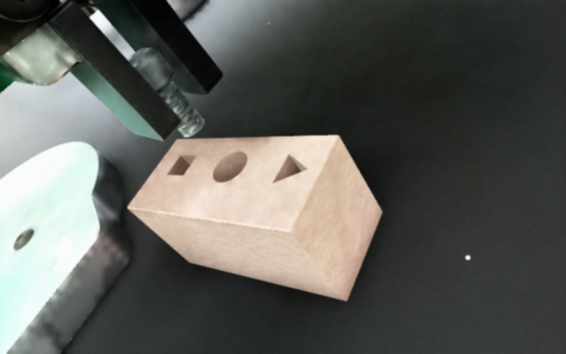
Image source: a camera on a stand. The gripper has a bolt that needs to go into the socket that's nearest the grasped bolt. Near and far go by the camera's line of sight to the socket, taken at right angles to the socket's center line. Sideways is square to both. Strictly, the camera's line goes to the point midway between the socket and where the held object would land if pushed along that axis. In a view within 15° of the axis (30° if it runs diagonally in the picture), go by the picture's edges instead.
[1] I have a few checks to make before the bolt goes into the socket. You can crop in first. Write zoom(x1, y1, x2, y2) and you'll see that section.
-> zoom(80, 40, 290, 250)
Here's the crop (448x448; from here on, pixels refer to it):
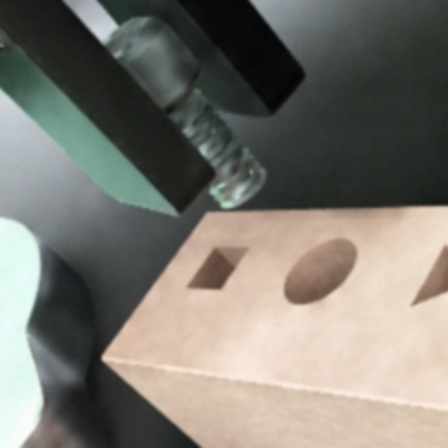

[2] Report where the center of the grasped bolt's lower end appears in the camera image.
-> [242, 187]

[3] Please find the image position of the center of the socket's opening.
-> [320, 271]

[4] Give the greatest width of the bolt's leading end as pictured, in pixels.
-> 57 px

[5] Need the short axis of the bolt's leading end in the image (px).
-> 24 px

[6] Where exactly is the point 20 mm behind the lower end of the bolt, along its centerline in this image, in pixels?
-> [145, 72]

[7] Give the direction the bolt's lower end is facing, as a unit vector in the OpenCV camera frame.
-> [0.49, 0.65, 0.59]

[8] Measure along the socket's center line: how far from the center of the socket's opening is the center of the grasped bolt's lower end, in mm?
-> 20.0 mm

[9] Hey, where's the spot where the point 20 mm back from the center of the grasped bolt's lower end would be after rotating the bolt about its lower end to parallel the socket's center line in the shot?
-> [146, 73]

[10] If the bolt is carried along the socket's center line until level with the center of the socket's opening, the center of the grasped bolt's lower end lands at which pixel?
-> [322, 282]

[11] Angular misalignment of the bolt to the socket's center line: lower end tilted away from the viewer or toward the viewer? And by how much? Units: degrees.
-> Toward, 1.6°

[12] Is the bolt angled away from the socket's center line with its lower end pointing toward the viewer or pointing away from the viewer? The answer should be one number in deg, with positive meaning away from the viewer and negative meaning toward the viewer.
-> -1.6

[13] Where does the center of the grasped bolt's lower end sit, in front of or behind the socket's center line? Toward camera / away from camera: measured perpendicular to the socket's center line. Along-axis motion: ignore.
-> In front

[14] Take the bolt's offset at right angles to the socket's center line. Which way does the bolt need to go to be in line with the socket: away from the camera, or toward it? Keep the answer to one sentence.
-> It needs to go away from the camera.
